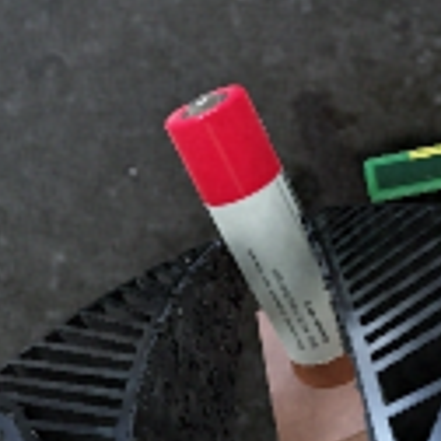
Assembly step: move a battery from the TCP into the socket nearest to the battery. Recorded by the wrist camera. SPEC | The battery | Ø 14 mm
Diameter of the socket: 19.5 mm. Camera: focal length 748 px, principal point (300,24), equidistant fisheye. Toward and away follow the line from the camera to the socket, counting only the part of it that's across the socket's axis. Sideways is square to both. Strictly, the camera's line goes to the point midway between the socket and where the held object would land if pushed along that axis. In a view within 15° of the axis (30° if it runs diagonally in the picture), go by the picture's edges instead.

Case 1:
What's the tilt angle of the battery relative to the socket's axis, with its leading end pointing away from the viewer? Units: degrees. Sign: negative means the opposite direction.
-8
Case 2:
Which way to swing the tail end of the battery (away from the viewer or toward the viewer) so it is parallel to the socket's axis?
toward
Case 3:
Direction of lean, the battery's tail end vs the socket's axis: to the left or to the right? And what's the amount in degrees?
6° right
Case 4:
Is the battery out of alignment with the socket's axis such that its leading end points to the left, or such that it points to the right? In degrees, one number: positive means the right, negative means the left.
-6
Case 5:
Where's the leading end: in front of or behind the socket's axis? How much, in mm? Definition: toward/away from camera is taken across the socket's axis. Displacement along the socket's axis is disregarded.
1.7 mm behind
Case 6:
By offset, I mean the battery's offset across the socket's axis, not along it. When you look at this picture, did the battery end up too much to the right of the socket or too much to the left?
left
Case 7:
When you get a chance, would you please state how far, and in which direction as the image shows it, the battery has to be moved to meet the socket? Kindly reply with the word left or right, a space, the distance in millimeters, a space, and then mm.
right 1.7 mm
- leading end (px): (324,340)
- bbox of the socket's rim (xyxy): [291, 304, 389, 388]
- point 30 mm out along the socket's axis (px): (259,231)
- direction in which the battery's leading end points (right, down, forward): [0.40, 0.90, 0.18]
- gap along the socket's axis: 1.6 mm
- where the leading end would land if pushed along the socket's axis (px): (328,345)
